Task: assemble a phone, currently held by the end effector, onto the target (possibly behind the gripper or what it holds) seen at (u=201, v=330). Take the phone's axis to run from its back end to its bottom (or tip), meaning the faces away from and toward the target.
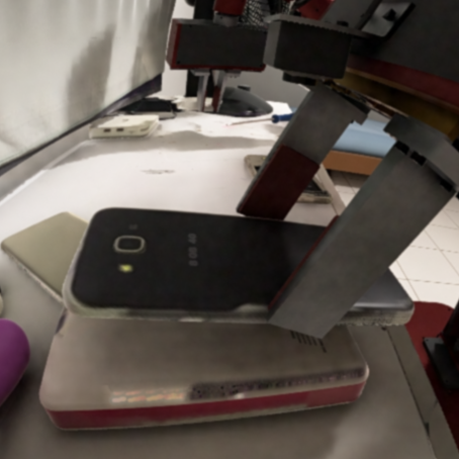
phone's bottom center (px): [244, 268]
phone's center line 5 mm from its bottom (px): [246, 258]
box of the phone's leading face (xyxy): [58, 219, 416, 327]
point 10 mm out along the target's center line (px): [200, 314]
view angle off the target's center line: 47°
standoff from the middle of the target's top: 32 mm
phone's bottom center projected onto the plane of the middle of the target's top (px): [240, 322]

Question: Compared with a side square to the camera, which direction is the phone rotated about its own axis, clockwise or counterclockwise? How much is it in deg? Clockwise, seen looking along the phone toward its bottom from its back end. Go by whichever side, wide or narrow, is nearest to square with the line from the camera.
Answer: counterclockwise, 15°

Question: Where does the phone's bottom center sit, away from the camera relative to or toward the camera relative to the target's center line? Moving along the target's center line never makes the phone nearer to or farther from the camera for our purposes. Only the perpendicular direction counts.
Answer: away

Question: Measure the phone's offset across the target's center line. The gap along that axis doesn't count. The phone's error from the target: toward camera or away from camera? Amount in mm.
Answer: Away from camera, 7 mm.

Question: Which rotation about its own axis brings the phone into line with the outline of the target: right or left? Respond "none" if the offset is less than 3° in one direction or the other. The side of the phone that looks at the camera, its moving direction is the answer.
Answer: none

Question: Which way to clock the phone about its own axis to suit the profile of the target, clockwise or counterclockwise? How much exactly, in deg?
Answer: counterclockwise, 1°

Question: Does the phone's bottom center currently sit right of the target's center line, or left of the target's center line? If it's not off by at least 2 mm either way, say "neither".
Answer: right

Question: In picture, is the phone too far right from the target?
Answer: Yes

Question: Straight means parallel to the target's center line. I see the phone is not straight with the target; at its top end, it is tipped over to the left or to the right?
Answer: It is tipped to the right.

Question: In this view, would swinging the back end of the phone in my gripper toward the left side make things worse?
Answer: No
